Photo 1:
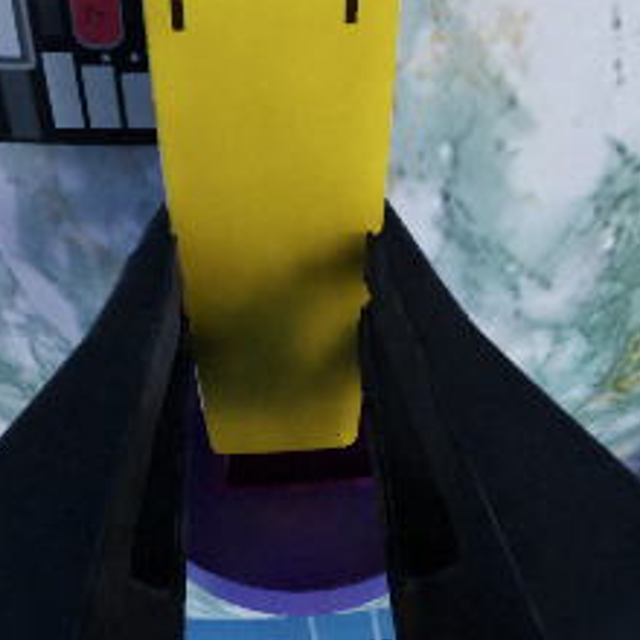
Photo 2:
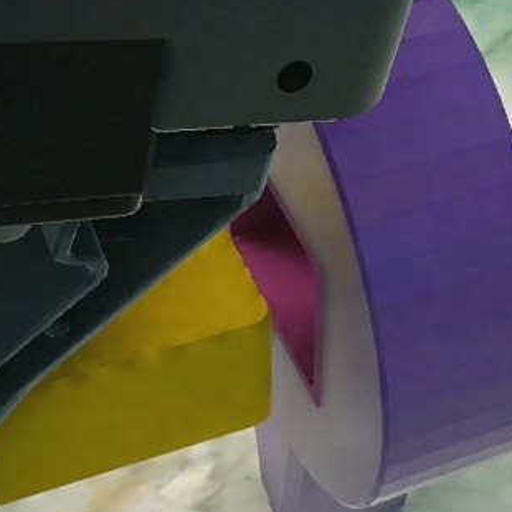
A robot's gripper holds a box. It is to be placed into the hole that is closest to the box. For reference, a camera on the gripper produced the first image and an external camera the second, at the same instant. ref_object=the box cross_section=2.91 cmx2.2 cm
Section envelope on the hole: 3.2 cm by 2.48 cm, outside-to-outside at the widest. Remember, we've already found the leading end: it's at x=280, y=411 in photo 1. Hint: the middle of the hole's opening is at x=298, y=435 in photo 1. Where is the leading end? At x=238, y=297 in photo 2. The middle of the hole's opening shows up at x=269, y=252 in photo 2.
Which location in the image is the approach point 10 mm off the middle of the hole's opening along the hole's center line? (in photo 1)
x=298, y=413
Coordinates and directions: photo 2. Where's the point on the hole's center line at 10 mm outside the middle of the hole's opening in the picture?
x=200, y=271
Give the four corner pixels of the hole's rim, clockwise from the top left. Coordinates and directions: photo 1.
x=223, y=394, x=364, y=385, x=382, y=475, x=224, y=486
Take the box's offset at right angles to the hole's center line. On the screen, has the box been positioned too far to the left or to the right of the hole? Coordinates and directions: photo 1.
It has been positioned too far to the left.
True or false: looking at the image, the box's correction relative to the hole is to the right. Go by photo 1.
True
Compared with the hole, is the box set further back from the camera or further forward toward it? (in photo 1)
Further back
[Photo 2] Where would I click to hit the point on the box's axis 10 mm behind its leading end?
x=168, y=316
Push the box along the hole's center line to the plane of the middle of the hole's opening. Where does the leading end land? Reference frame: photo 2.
x=279, y=285
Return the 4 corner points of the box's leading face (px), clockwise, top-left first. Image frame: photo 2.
x=198, y=170, x=277, y=315, x=276, y=422, x=205, y=281
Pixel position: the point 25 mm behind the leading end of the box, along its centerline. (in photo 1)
x=278, y=346
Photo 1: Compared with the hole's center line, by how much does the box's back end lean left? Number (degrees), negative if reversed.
0
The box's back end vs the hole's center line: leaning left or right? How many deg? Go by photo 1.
0°
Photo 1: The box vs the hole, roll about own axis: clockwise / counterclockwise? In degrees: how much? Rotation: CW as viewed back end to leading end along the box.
1° counterclockwise
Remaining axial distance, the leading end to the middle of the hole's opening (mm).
6 mm
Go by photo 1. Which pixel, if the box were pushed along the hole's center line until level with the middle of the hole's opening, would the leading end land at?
x=281, y=424
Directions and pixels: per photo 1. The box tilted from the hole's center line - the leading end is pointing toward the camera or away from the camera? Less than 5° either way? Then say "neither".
neither
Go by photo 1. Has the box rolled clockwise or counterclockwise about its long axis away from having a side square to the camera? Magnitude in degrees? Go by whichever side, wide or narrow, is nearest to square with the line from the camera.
3° counterclockwise
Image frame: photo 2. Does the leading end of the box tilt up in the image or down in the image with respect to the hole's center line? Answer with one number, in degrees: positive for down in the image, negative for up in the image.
+1
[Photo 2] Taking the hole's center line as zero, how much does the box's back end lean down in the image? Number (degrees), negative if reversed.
-1
